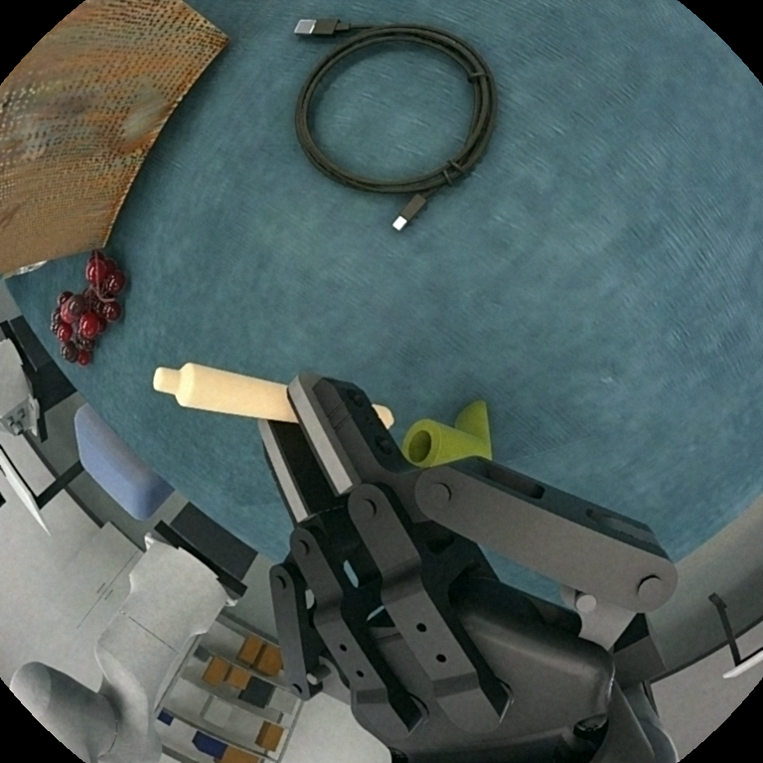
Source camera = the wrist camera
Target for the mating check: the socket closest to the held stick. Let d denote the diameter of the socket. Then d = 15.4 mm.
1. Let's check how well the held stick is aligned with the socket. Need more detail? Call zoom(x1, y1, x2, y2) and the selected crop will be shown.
zoom(340, 380, 460, 500)
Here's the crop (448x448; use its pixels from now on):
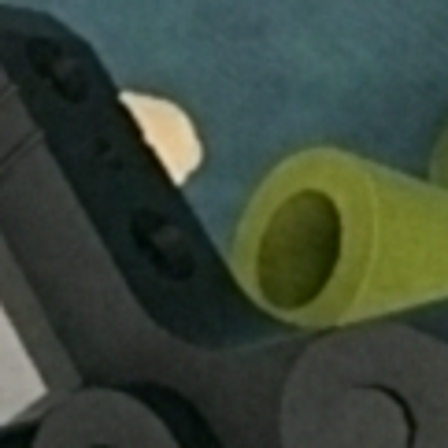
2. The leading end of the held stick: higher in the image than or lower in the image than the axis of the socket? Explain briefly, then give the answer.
Leading end at [188, 153], socket at [297, 249]
Gap along the axis ≈ 17.0 mm
Pushed straight in, it lands at [294, 191]
Its miss has a component of 53.7 px toward the top of the picture
Scale that way ≈ 8.04 px/mm
Offset = 53.7 / 8.04 = 6.7 mm
Answer: higher
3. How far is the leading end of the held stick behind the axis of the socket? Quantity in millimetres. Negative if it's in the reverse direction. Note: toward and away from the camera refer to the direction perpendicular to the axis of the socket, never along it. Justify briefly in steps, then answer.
Leading end at [188, 153], socket at [297, 249]
Gap along the axis ≈ 17.0 mm
Pushed straight in, it lands at [294, 191]
Its miss has a component of 21.8 px away from the viewer
Scale that way ≈ 5.05 px/mm
Offset = 21.8 / 5.05 = 4.3 mm
Answer: +4.3
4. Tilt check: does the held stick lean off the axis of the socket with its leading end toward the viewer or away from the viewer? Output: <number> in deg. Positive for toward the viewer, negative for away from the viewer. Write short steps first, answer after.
If it were straight, the held stick would be seen about 57° from end-on
It's seen about 35° from end-on
Its rear end leans 57 - 35 = 22° toward the viewer, so its leading end points away from the viewer
Answer: -22
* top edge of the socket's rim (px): [318, 189]
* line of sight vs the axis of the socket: 50°
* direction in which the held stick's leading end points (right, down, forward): [0.58, 0.18, 0.79]
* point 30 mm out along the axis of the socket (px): [95, 183]
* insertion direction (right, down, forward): [0.80, 0.35, 0.49]
